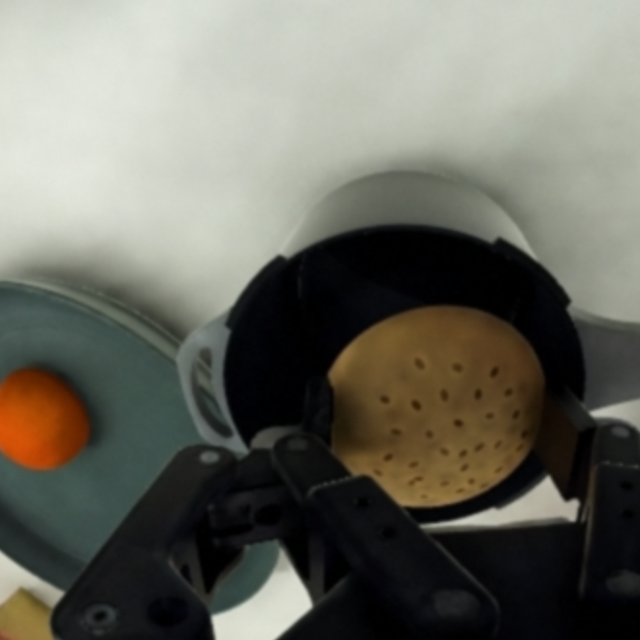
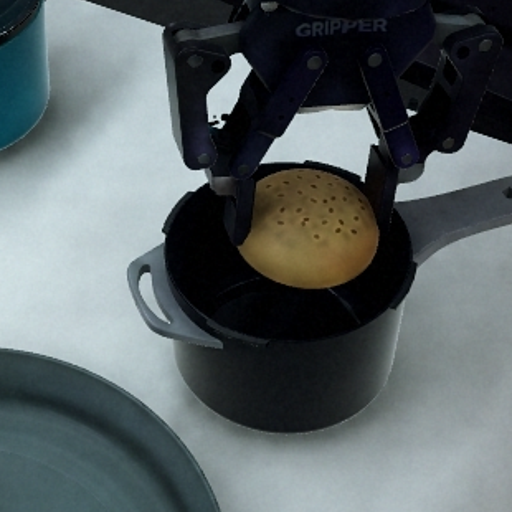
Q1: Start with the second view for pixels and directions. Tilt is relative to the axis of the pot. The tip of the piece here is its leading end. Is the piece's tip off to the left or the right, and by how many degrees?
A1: The left, 5°
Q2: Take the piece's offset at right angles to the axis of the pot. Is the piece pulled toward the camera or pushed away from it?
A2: pushed
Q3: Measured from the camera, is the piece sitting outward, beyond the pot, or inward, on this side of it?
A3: Outward
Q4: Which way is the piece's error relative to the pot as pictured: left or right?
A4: Right
